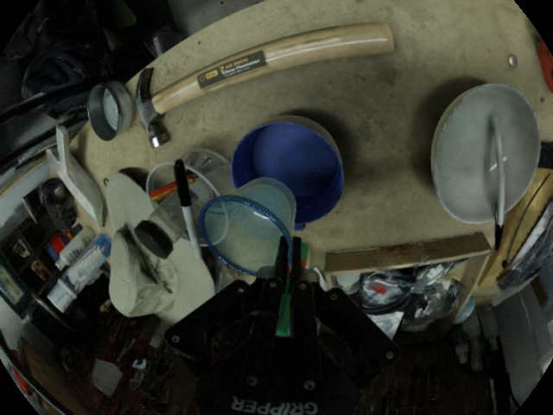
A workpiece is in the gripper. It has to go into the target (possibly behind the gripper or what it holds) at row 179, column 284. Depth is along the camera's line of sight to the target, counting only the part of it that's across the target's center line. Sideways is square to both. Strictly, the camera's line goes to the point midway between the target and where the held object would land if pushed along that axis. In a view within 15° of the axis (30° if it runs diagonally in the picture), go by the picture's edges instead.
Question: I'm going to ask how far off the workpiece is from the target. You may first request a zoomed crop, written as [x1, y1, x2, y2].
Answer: [180, 80, 380, 280]
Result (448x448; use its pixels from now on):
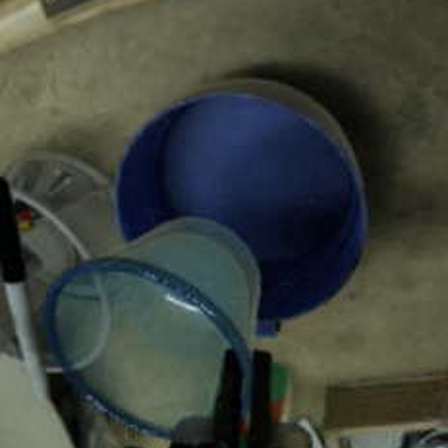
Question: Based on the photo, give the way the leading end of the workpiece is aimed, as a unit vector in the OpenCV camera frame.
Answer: [0.34, -0.55, 0.77]
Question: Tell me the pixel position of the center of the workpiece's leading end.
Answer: (203, 269)
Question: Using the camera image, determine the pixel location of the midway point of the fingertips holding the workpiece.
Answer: (246, 367)
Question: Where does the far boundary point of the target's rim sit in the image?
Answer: (193, 307)
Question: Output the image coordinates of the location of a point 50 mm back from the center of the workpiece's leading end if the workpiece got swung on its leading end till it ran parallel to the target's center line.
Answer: (165, 347)
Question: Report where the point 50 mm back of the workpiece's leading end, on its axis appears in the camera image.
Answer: (152, 343)
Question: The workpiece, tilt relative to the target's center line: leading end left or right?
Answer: Right
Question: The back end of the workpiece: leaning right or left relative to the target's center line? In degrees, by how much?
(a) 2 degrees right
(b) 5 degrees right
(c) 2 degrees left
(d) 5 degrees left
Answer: d
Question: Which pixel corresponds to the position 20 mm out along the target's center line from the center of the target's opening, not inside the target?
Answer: (222, 247)
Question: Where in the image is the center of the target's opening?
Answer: (234, 222)
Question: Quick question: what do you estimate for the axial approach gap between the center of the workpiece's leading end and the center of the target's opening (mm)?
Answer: 4 mm
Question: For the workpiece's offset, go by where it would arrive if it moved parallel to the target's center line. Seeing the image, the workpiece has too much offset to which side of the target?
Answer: The left
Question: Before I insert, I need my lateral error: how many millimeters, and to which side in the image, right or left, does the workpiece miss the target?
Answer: 3 mm, left
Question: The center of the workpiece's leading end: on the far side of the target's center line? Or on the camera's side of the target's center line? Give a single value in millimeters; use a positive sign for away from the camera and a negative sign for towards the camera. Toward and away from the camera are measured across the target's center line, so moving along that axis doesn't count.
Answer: +26
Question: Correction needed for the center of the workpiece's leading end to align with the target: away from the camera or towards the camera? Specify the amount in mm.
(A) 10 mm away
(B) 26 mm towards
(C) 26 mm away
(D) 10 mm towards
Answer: B
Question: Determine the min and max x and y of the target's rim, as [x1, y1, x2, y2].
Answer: [117, 97, 361, 321]
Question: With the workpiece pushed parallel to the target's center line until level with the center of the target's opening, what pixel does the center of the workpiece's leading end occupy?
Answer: (205, 265)
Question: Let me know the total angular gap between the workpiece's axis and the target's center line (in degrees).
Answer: 5 degrees
